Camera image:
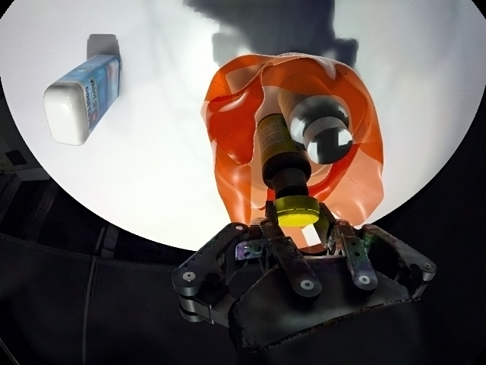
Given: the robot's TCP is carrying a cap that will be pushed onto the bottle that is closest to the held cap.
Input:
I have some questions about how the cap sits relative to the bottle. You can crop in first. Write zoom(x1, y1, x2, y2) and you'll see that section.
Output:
zoom(260, 130, 360, 230)
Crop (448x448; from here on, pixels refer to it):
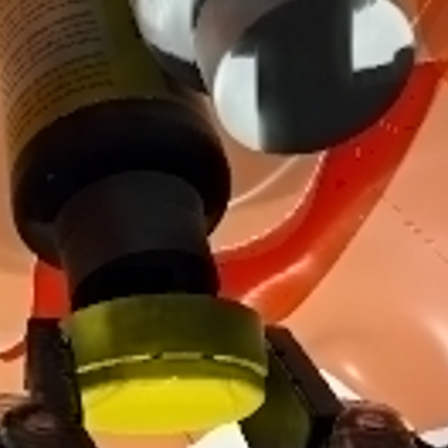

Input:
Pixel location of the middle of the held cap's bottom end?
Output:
(158, 333)

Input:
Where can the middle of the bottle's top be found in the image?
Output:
(145, 298)

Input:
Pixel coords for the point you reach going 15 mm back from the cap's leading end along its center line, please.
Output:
(161, 411)

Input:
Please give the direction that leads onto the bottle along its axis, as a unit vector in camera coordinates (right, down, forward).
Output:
[-0.03, -0.76, 0.64]

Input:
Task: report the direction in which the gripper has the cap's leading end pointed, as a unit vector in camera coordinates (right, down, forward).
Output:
[0.05, -0.90, 0.43]

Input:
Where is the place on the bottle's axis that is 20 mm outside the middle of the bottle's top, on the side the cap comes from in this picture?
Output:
(163, 383)

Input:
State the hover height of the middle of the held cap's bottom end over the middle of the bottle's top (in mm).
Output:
13.5 mm

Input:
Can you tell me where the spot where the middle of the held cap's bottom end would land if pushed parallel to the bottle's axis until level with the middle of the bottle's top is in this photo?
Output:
(145, 275)

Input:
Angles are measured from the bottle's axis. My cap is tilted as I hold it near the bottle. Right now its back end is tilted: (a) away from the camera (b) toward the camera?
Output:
a

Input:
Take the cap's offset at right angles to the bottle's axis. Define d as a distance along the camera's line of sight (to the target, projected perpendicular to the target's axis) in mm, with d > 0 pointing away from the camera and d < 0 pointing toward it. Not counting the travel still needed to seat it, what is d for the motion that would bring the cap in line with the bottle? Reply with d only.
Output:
7.8

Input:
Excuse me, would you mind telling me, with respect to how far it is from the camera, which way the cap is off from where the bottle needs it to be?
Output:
Too near the camera

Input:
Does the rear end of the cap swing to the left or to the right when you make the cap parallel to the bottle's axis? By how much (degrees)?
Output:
Right, 9°

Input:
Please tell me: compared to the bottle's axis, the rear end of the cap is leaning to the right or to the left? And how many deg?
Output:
Left, 9°
